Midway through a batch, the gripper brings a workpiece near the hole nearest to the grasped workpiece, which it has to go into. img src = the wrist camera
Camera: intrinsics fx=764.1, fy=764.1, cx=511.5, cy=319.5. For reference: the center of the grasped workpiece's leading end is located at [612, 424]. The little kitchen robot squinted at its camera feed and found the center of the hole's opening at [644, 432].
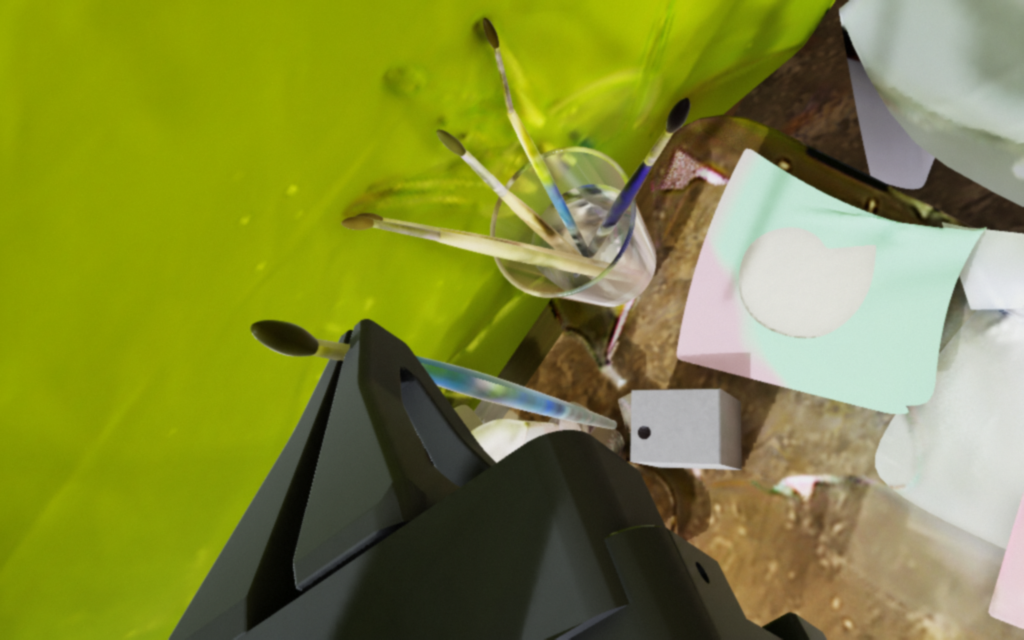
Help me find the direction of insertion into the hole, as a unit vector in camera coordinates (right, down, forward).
[0.46, 0.22, 0.86]

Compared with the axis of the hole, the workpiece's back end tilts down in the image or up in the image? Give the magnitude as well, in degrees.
0°

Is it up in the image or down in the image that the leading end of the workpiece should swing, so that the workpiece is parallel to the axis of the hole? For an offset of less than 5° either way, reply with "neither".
neither

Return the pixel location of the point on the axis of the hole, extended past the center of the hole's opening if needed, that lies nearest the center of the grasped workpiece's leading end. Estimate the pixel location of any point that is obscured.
[606, 420]

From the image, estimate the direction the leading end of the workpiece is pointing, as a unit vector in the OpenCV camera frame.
[0.44, 0.21, 0.87]

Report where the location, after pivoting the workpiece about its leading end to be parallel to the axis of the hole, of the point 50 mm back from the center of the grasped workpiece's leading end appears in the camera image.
[562, 409]

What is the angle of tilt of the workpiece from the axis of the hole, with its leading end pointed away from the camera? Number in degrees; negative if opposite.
1

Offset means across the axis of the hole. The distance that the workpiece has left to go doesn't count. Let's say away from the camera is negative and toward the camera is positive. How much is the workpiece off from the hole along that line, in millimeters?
+3 mm

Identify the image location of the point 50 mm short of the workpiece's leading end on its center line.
[565, 411]

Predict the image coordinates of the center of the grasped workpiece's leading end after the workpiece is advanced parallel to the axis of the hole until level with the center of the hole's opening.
[650, 436]
